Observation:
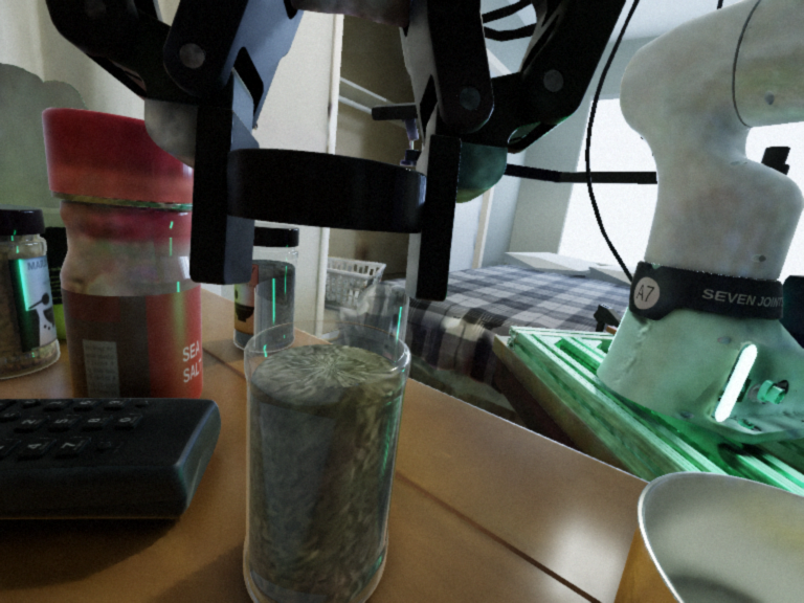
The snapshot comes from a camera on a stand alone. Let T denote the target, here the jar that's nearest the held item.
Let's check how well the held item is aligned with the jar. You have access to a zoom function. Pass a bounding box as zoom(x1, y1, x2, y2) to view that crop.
zoom(120, 100, 510, 490)
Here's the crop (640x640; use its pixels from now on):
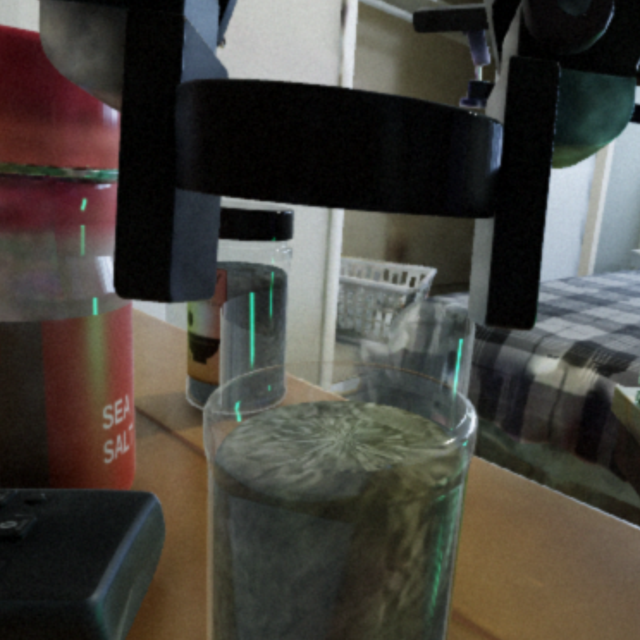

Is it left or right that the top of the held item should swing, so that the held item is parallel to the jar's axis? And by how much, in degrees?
Right, 0.6°

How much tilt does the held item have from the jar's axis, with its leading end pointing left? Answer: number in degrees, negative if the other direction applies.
-0.6

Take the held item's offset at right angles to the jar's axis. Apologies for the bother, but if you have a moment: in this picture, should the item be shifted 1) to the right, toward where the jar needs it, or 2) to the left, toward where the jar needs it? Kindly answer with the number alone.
1

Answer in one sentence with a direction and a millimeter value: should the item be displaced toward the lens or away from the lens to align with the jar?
It should be displaced 4.1 mm away from the lens.

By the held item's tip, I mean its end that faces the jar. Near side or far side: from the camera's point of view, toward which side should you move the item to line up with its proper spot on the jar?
Far side

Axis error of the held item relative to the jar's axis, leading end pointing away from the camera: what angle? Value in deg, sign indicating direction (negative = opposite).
-1.0

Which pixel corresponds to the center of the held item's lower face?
(344, 202)

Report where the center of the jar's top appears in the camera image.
(347, 397)

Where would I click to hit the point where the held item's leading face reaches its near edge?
(341, 209)

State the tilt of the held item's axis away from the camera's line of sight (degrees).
87.8°

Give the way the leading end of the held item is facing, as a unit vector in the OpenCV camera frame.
[-0.10, 0.97, 0.23]

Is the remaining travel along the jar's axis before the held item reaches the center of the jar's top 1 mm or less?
No

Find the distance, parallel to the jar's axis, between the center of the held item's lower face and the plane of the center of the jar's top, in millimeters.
32.1 mm

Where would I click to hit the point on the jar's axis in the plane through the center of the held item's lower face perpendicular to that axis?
(360, 202)

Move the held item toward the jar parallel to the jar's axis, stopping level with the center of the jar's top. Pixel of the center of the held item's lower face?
(332, 406)

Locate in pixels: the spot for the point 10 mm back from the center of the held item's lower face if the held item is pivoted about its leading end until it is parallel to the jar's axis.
(349, 130)

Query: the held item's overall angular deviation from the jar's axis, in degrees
1.2°
